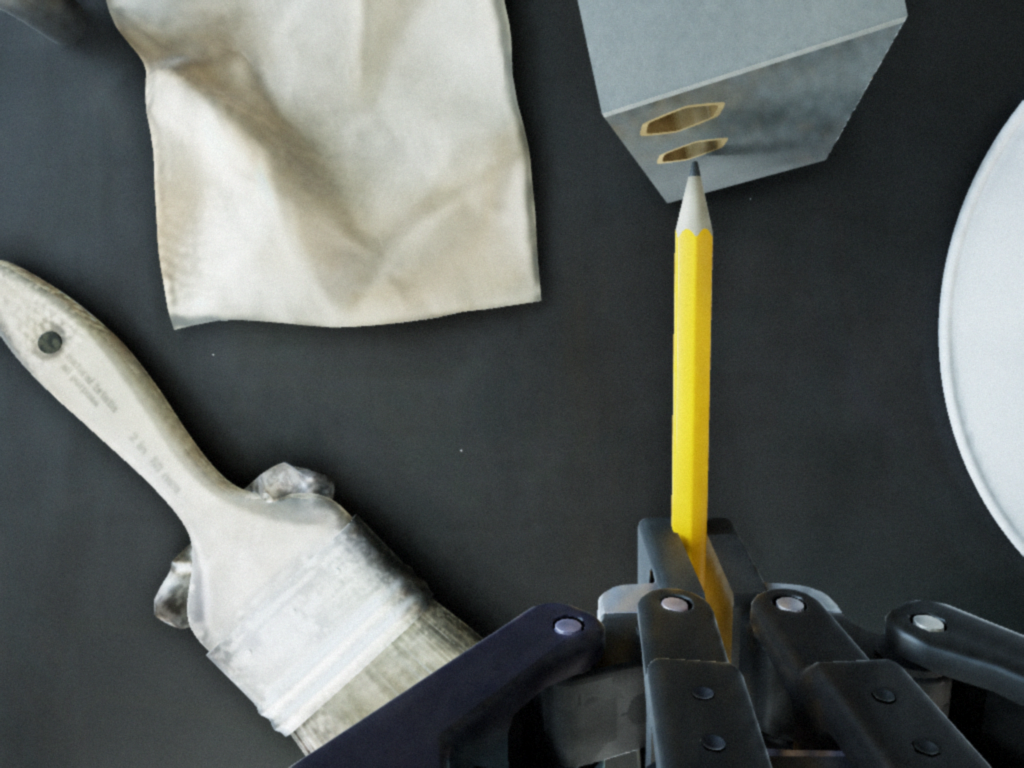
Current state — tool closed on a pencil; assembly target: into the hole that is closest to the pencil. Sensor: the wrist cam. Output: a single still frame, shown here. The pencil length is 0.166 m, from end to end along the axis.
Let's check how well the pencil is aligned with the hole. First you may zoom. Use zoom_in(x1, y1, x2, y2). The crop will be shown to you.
zoom_in(560, 110, 770, 320)
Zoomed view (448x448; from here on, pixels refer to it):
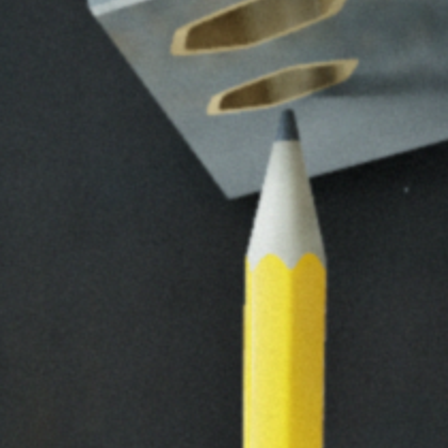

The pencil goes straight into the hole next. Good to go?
Not yet. Tilt the pencil's back end 13° right and 3° closer to the camera, pivoting on its leading end. Then push it straight in.

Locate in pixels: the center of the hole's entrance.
x=280, y=87

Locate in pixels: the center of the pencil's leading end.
x=287, y=109

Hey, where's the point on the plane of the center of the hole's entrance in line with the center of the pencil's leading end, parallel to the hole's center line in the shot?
x=283, y=86
